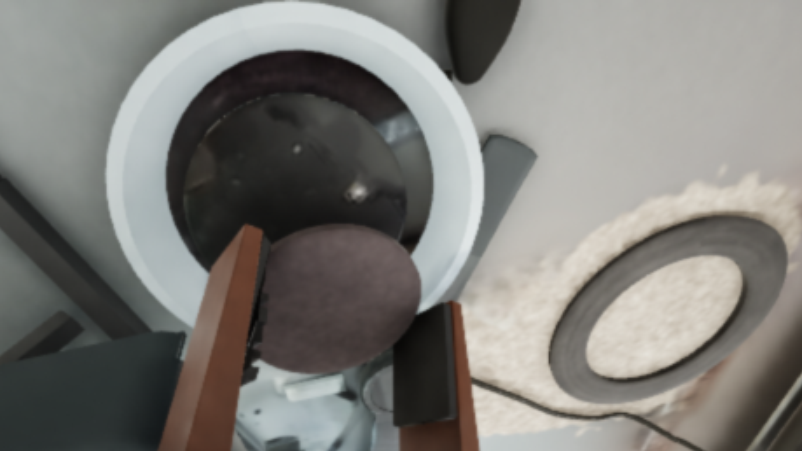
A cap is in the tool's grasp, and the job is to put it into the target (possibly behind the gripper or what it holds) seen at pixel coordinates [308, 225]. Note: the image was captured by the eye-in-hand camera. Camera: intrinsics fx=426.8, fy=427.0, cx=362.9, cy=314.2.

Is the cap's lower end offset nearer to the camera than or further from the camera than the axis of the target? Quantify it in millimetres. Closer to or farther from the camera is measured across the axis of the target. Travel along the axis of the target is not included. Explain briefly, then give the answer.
Leading end at (329, 303), target at (308, 225)
Gap along the axis ≈ 14.3 mm
Pushed straight in, it lands at (326, 279)
Its miss has a component of 55.2 px further from the camera
Scale that way ≈ 2.71 px/mm
Offset = 55.2 / 2.71 = 20.4 mm
Final answer: Further, 20.4 mm
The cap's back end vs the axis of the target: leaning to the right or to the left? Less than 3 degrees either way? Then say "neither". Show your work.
Leading end at (329, 303)
10 mm back along its center line: (336, 325)
If it were straight, that would be at (332, 323)
The difference has a component of 3.1 px to the right
At about 3.38 px/mm, that's 3.1 / 3.38 = 0.9 mm
Its back end leans asin(0.9 / 10) = 5° that way, so its leading end points to the left
Final answer: Right
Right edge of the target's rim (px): (470, 206)
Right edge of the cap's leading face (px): (417, 286)
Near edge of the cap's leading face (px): (320, 223)
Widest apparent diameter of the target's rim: 349 px
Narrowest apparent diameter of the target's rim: 325 px
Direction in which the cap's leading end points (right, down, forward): [-0.25, -0.67, 0.70]
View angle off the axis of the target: 26 degrees
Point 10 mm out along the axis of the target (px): (310, 240)
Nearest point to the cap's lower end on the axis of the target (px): (311, 247)
